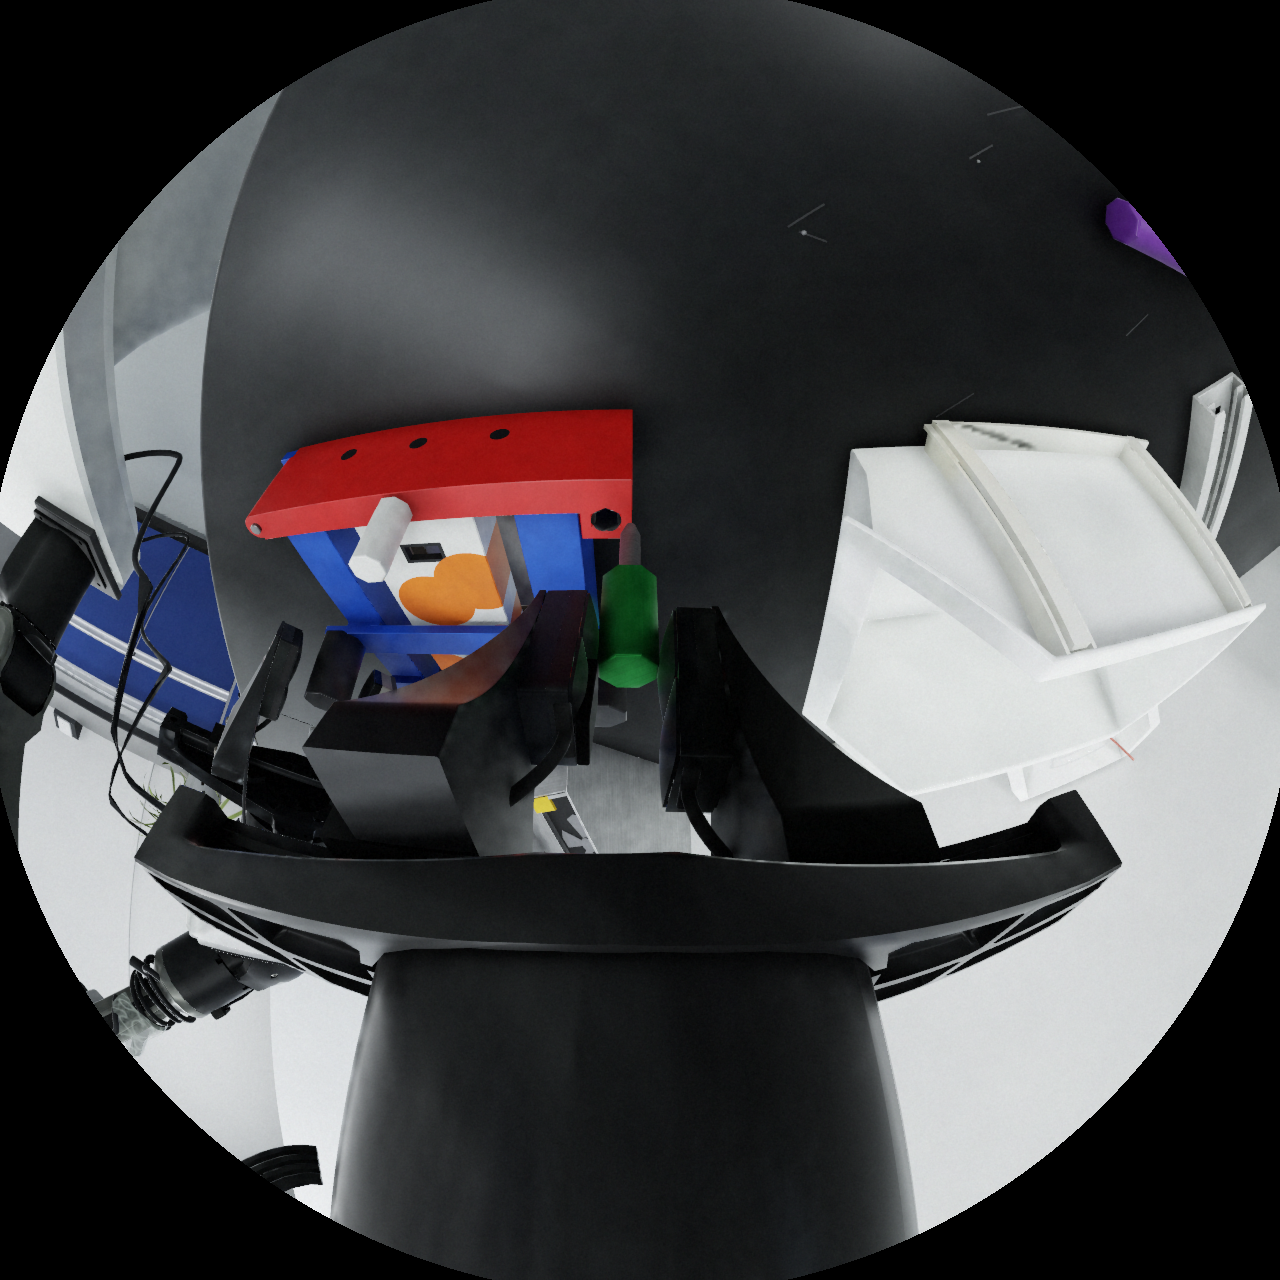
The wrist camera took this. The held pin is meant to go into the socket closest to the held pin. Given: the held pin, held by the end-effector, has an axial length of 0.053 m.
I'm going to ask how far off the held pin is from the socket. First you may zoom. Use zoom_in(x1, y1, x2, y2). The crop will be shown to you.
zoom_in(570, 500, 690, 620)
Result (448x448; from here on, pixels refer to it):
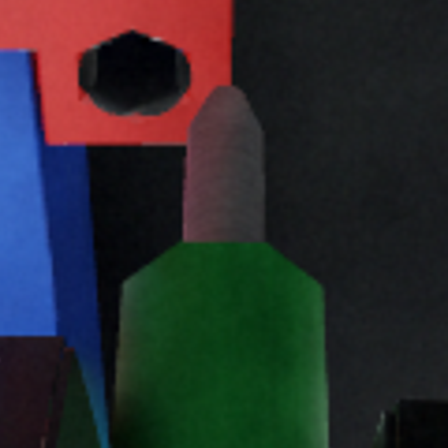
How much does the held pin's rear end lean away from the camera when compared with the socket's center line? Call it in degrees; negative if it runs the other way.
-5
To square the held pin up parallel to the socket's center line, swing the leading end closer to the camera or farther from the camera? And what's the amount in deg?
closer, 5°
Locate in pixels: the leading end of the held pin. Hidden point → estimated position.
[225, 96]
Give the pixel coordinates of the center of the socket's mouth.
[134, 77]
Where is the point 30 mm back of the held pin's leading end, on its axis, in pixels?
[221, 367]
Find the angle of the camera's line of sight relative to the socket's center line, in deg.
42°
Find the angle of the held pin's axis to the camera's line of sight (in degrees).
38°
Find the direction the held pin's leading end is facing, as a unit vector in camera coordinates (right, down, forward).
[0.00, -0.80, 0.60]
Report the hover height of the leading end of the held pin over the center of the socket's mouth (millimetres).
3 mm
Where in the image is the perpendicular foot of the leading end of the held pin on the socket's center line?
[132, 99]
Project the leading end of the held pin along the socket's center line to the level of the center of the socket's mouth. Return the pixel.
[225, 75]
